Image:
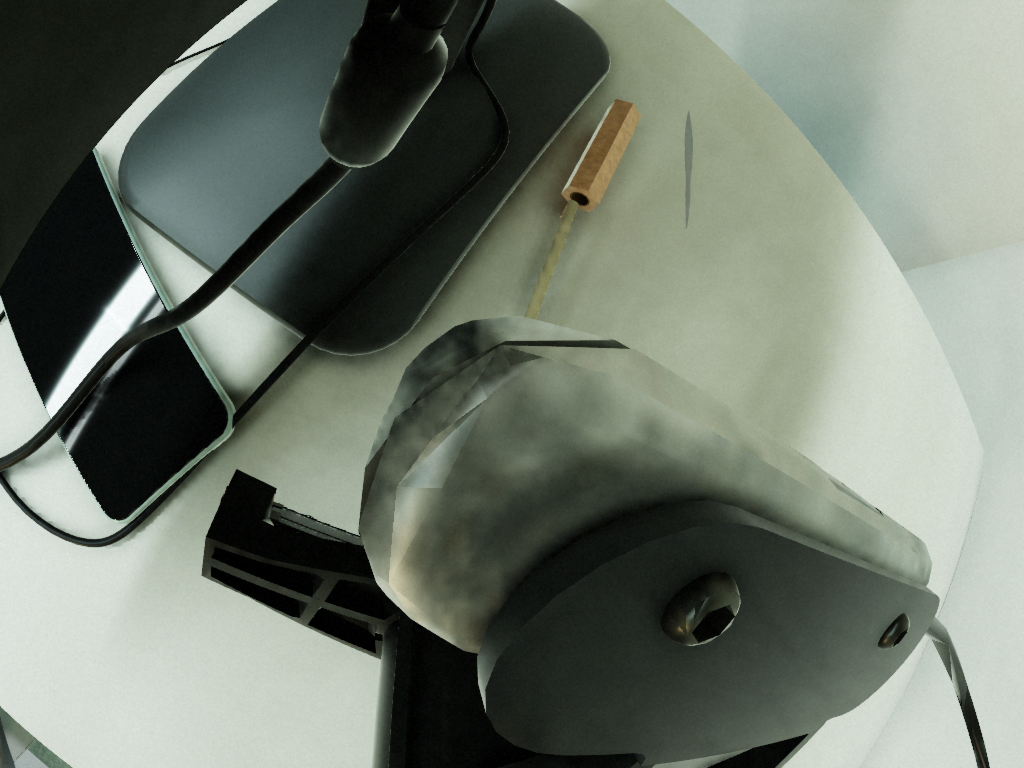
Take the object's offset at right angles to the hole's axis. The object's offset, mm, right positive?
-1.5 mm

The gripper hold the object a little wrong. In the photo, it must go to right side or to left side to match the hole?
Right side

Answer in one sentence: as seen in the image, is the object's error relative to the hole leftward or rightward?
Its error is leftward.

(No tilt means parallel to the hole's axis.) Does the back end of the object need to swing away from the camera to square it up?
No

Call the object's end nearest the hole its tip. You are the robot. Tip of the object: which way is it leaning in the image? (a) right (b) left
b

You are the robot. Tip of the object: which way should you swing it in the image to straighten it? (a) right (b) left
a

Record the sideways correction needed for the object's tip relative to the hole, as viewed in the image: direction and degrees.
Right, 5°
